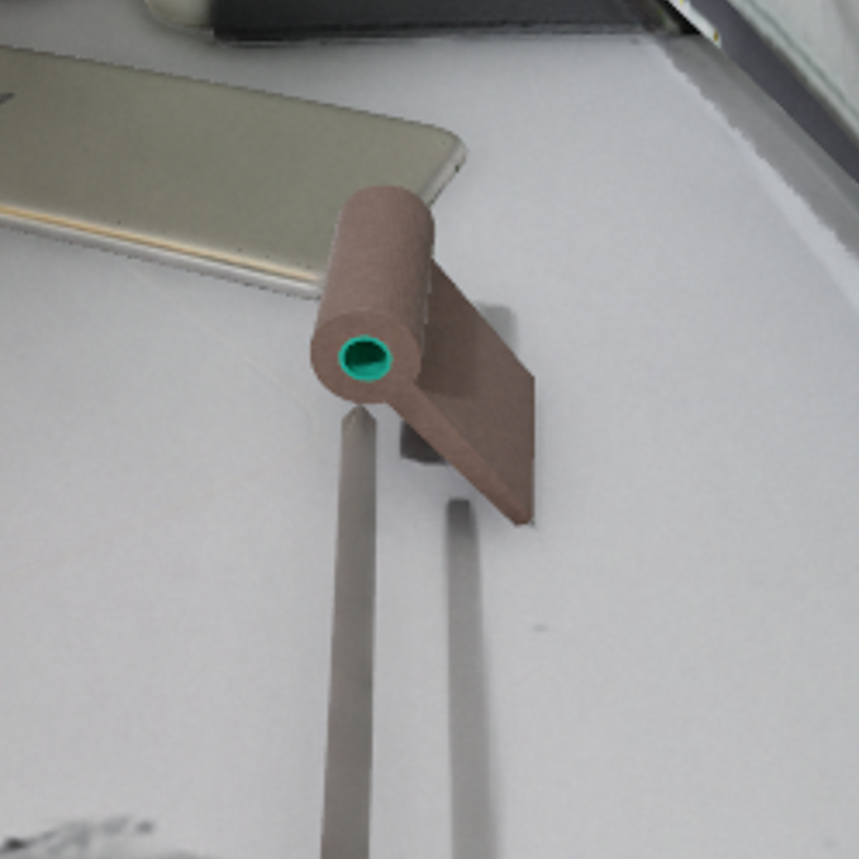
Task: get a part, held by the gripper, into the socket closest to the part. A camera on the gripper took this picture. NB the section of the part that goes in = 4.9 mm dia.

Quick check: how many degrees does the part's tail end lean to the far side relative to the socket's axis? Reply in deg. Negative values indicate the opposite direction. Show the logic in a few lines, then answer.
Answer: Leading end at (359, 404)
50 mm back along its center line: (352, 662)
If it were straight, that would be at (316, 663)
The difference has a component of 6.0 px to the near side
At about 6.48 px/mm, that's 6.0 / 6.48 = 0.9 mm
Its tail end leans asin(0.9 / 50) = 1° that way, so its leading end points to the far side
Answer: -1
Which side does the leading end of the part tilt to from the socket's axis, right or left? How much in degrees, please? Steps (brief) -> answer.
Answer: Leading end at (359, 404)
50 mm back along its center line: (352, 662)
If it were straight, that would be at (316, 663)
The difference has a component of 35.7 px right
At about 9.09 px/mm, that's 35.7 / 9.09 = 3.9 mm
Its tail end leans asin(3.9 / 50) = 4° that way, so its leading end points left
Answer: 4 degrees left
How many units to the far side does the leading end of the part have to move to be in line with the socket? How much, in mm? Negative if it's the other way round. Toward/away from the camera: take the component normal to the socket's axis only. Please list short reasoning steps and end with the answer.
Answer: Leading end at (359, 404), socket at (365, 358)
Gap along the axis ≈ 12.3 mm
Pushed straight in, it lands at (367, 354)
Its miss has a component of 4.2 px to the near side
Scale that way ≈ 5.92 px/mm
Offset = 4.2 / 5.92 = 0.7 mm
Answer: 0.7
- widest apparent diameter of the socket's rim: 44 px
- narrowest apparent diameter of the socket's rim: 37 px
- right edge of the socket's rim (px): (387, 362)
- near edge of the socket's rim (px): (368, 340)
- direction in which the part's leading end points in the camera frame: [0.09, -0.61, 0.78]
